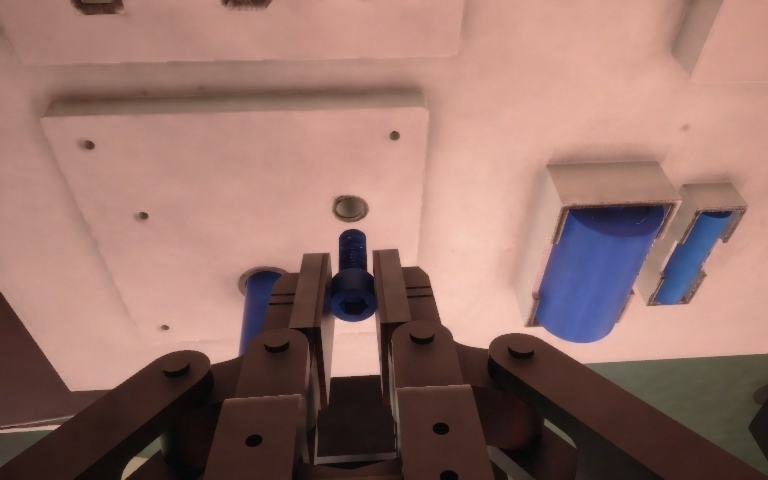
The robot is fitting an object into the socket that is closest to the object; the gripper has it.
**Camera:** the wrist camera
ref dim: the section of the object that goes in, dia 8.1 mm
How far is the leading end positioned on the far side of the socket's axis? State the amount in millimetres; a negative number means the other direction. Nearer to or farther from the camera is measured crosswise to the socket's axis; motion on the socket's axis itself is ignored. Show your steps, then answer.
Leading end at (352,238), socket at (349,209)
Gap along the axis ≈ 23.3 mm
Pushed straight in, it lands at (349,187)
Its miss has a component of 21.5 px toward the camera
Scale that way ≈ 2.27 px/mm
Offset = 21.5 / 2.27 = 9.5 mm
=> -9.5

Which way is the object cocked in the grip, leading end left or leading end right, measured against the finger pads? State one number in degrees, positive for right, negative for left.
0

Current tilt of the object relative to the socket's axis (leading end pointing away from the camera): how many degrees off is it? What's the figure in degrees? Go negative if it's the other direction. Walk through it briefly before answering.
If it were straight, the object would be seen about 45° from end-on
It's seen about 39° from end-on
Its rear end leans 45 - 39 = 6° toward the camera, so its leading end points away from the camera
=> +6
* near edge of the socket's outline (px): (349,199)
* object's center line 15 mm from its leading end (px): (353,272)
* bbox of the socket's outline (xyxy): [336, 199, 362, 218]
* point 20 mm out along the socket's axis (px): (351,252)
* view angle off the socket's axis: 43 degrees
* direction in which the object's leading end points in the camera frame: [-0.05, -0.63, 0.78]
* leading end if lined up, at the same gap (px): (352,260)
